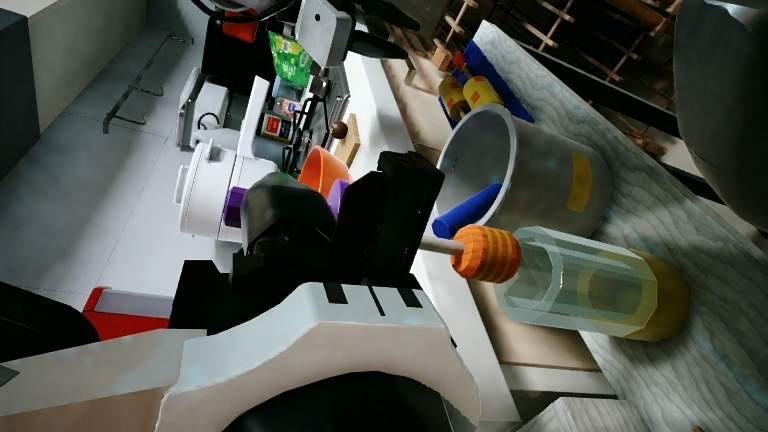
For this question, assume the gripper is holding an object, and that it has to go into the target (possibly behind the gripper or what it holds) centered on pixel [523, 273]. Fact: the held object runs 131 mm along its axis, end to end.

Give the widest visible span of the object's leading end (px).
47 px

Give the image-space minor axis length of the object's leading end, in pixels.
27 px

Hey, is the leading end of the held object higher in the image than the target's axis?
Yes

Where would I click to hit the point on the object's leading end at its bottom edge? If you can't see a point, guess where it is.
(503, 281)

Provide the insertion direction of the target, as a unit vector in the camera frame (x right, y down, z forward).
[0.91, 0.20, 0.37]

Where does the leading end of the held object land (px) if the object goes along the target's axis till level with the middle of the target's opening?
(518, 260)

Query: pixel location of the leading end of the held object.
(507, 258)

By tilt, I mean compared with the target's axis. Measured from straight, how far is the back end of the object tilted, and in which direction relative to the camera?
5°, away from the camera

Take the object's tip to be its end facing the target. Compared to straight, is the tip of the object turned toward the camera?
Yes

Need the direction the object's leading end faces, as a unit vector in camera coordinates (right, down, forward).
[0.94, 0.19, 0.28]

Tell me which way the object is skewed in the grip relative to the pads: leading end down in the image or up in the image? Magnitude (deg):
Down, 1°

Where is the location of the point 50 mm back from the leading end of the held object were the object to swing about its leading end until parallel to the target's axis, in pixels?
(418, 239)

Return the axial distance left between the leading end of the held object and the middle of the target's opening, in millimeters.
6 mm

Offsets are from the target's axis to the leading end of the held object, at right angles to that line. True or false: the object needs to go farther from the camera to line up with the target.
False

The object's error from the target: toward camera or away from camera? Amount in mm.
Away from camera, 6 mm.
